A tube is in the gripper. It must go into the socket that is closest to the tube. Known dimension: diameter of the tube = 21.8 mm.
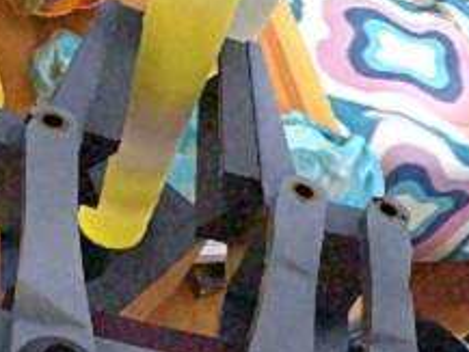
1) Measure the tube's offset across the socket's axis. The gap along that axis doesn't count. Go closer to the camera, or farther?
Closer.
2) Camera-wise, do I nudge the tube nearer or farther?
nearer
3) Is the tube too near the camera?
No
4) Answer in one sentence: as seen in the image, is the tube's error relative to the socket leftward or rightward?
Its error is rightward.
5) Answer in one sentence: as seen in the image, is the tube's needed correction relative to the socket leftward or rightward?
Its needed correction is leftward.
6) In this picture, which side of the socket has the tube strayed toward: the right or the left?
It has strayed toward the right.
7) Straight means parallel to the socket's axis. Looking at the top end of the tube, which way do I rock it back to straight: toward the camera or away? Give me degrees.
Toward the camera, 7°
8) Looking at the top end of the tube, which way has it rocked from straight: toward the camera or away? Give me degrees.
Away from the camera, 7°
